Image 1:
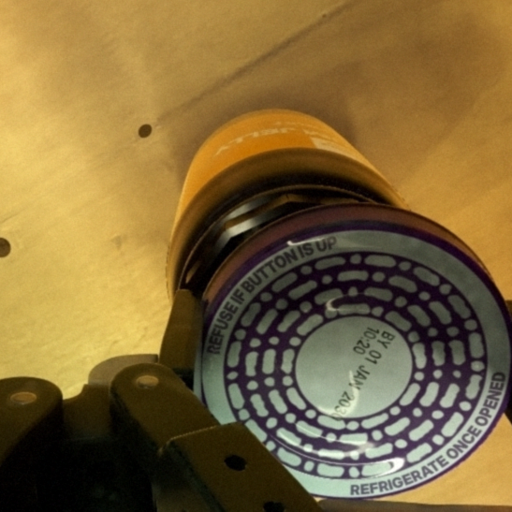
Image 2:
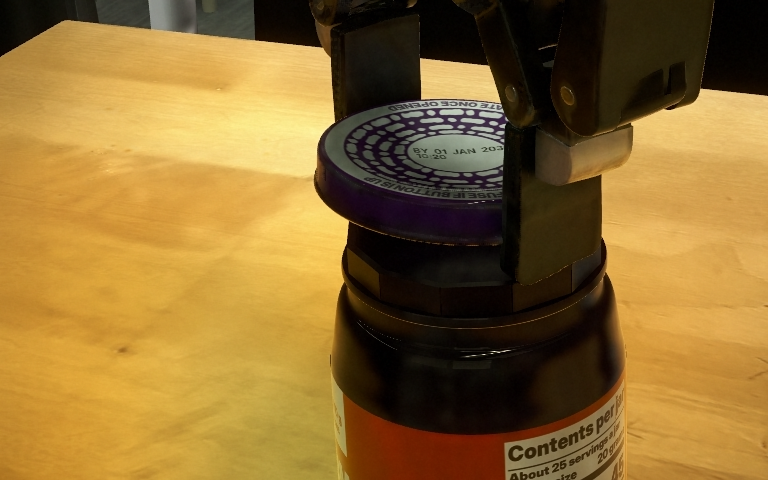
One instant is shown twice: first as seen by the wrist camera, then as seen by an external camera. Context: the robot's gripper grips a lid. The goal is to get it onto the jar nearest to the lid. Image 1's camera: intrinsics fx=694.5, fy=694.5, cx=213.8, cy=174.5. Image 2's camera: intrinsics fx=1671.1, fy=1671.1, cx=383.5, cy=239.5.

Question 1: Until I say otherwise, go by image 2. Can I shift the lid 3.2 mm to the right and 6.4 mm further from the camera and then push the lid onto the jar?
Not yet. That move goes the wrong way. Swing the lid's back end 5° to the left and 2° nearer to the camera, pivoting on its leading end. Shift the lid 3.2 mm to the right and 6.4 mm nearer to the camera. Then slide it straight on.
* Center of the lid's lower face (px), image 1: [347, 347]
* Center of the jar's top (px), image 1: [310, 327]
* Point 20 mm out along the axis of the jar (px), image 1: [323, 370]
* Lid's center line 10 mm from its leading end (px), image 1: [355, 373]
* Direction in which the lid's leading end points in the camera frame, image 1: [0.03, -0.30, 0.95]
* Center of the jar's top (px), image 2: [472, 225]
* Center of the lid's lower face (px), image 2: [457, 185]
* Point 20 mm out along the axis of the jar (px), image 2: [469, 146]
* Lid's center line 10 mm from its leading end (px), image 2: [459, 145]
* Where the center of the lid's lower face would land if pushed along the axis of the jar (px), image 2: [458, 213]
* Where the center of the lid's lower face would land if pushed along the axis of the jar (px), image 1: [341, 332]
